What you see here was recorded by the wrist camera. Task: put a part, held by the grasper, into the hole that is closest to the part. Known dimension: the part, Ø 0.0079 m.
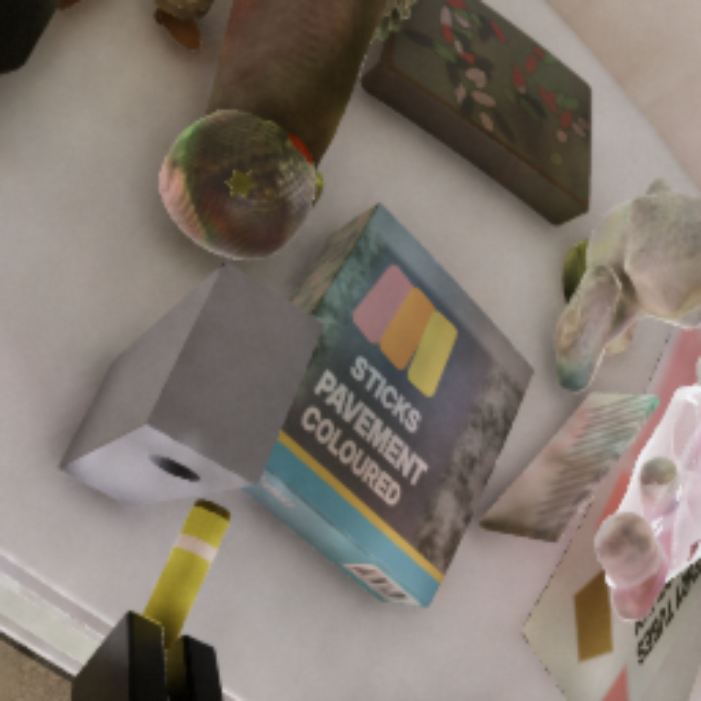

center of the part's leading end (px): (214, 506)
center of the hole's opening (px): (174, 468)
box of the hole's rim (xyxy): [148, 454, 200, 481]
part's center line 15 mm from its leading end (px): (182, 577)
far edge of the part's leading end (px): (212, 509)
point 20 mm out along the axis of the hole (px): (132, 559)
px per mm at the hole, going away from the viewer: 1.2
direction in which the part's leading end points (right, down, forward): [0.40, -0.86, 0.31]
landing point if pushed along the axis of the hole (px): (223, 485)
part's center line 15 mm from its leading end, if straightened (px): (182, 577)
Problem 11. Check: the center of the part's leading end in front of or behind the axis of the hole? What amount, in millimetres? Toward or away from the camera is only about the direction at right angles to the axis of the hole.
Hard to tell from this view: somewhere between 11 mm in front and 1 mm in front. I'd look again from closer, or from another side.
